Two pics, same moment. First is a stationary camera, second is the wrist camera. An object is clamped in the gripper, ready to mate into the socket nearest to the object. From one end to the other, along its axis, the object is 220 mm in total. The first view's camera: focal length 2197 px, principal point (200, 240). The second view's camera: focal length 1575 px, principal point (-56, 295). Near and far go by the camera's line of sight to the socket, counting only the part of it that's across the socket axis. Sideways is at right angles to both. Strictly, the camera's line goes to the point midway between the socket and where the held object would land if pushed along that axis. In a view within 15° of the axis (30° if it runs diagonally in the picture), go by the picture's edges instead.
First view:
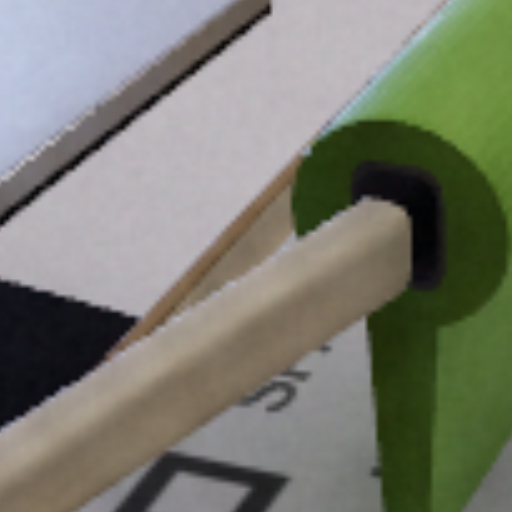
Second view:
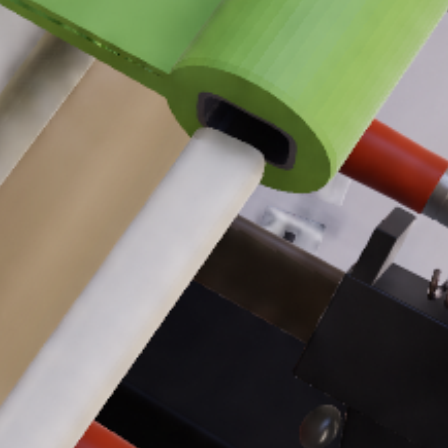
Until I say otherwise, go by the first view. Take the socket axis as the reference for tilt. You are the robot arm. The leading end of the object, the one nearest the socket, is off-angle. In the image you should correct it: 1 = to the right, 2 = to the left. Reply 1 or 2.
2
